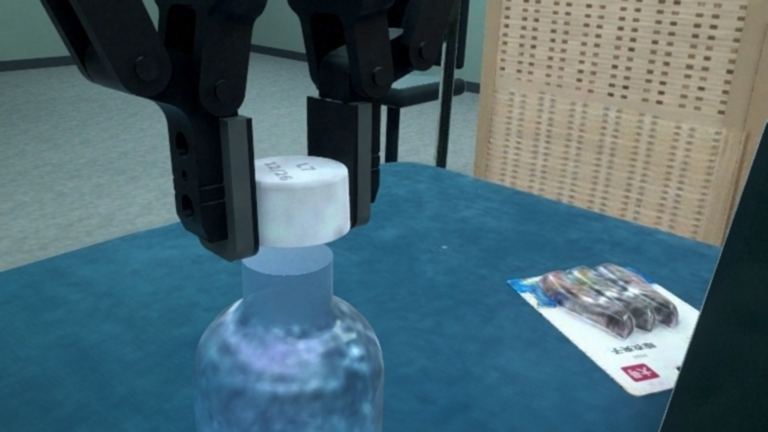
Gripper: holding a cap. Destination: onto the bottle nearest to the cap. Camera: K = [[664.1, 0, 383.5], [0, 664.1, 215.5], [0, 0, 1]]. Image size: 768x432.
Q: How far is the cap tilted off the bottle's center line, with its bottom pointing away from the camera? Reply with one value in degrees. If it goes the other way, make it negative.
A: -3

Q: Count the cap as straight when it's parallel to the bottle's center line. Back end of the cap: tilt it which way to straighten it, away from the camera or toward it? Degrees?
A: Toward the camera, 3°

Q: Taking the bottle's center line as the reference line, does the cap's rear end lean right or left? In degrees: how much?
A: 2° left

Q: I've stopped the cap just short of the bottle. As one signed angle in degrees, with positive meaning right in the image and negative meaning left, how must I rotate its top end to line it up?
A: 2°
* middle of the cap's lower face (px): [293, 227]
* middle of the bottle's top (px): [287, 255]
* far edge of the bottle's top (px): [287, 236]
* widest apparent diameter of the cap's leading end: 115 px
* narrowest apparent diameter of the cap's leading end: 38 px
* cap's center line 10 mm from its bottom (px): [292, 194]
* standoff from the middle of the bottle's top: 8.2 mm
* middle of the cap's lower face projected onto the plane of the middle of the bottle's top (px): [293, 254]
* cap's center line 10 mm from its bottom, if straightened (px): [293, 194]
